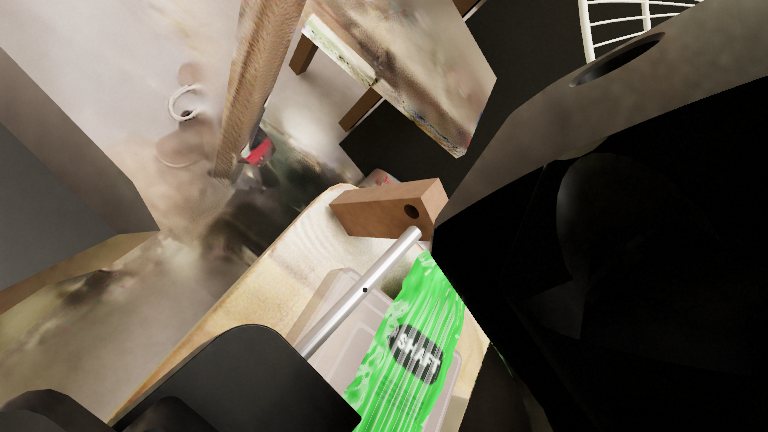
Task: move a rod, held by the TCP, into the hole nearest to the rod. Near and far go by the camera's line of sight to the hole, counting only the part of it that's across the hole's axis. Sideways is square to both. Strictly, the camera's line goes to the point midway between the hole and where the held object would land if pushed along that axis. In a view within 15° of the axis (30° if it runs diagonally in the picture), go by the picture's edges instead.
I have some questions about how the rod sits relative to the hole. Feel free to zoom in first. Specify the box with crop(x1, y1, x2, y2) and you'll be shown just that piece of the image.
crop(360, 190, 460, 290)
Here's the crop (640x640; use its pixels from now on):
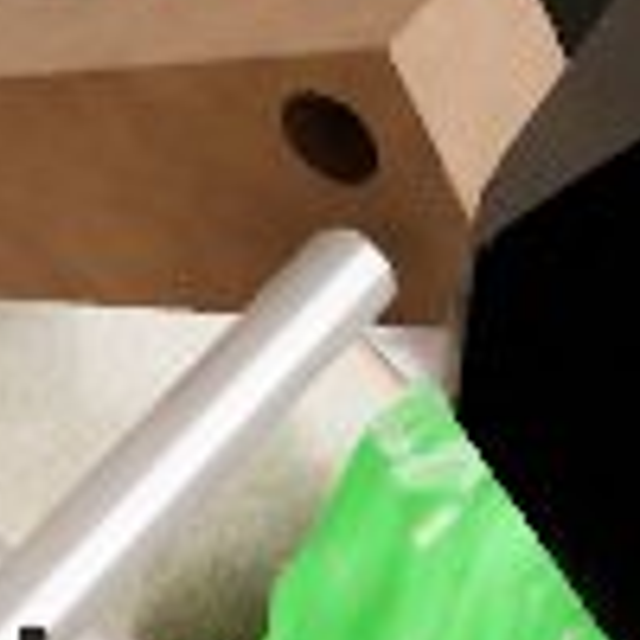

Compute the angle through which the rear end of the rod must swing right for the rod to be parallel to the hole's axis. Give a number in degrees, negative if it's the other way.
2

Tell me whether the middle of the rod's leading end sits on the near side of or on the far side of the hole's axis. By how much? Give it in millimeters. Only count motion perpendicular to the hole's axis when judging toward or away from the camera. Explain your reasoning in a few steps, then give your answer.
Leading end at (362, 257), hole at (329, 139)
Gap along the axis ≈ 4.4 mm
Pushed straight in, it lands at (392, 223)
Its miss has a component of 22.0 px to the far side
Scale that way ≈ 7.52 px/mm
Offset = 22.0 / 7.52 = 2.9 mm
Answer: Far side, 2.9 mm

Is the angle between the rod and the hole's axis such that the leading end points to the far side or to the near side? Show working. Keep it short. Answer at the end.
Leading end at (362, 257)
30 mm back along its center line: (110, 526)
If it were straight, that would be at (135, 525)
The difference has a component of 20.7 px to the far side
At about 5.81 px/mm, that's 20.7 / 5.81 = 3.6 mm
Its rear end leans asin(3.6 / 30) = 7° that way, so its leading end points to the near side
Answer: Near side
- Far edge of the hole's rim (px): (307, 165)
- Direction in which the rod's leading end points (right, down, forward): [0.65, -0.62, 0.43]
